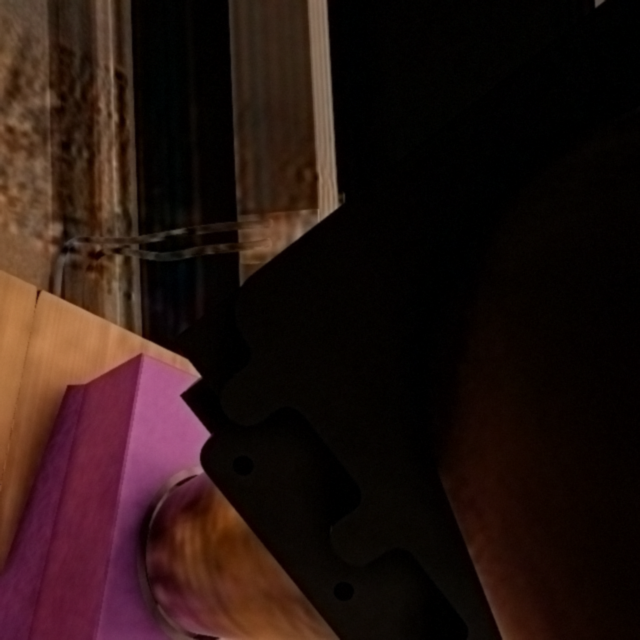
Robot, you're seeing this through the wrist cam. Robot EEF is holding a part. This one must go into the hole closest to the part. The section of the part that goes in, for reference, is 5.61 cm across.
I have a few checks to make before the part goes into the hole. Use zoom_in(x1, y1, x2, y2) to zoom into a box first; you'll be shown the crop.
zoom_in(60, 360, 340, 640)
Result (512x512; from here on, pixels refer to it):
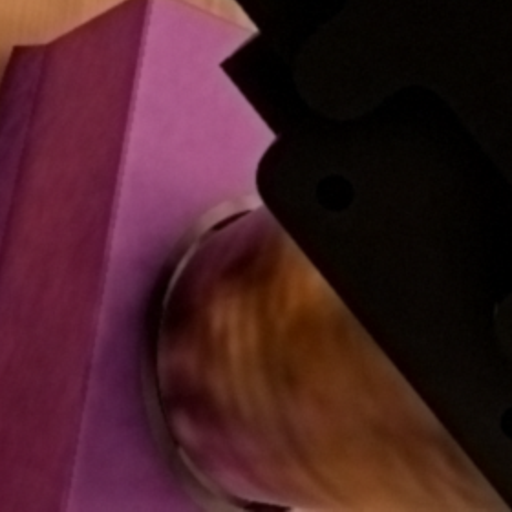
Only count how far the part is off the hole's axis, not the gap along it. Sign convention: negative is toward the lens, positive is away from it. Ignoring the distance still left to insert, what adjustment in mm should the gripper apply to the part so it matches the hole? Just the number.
8
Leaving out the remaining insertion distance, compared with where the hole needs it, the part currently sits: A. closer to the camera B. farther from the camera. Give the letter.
A
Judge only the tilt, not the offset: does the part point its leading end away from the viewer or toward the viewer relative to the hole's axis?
away
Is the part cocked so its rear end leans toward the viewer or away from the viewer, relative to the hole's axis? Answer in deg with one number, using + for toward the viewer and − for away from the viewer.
3
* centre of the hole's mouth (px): (276, 351)
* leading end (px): (267, 353)
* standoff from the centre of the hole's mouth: 6 mm
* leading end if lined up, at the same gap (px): (297, 347)
